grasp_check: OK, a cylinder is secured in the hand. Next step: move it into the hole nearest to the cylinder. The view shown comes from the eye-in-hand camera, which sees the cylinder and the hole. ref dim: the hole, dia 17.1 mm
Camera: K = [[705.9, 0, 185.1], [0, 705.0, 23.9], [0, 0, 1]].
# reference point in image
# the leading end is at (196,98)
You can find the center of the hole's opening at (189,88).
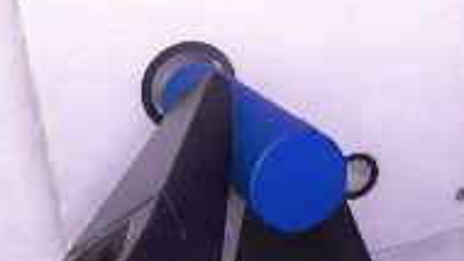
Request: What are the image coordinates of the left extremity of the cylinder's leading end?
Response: (160,102)
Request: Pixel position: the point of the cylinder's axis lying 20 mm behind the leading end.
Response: (230,125)
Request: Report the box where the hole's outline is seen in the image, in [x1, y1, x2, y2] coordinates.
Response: [151, 51, 225, 124]
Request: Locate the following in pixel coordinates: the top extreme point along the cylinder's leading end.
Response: (195,61)
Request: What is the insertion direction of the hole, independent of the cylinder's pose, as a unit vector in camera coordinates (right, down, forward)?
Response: [-0.23, -0.24, 0.94]
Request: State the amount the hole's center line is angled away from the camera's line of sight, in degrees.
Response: 24
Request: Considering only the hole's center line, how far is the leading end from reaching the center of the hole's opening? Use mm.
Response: 6 mm
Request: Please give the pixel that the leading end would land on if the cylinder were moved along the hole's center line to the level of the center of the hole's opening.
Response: (190,89)
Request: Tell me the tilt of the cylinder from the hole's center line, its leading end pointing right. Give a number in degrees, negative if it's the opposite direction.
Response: -4
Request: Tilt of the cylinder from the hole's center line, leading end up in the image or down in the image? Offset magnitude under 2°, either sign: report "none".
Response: down
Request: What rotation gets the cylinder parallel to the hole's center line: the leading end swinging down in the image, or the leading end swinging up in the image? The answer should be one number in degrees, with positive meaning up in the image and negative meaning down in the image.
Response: 5
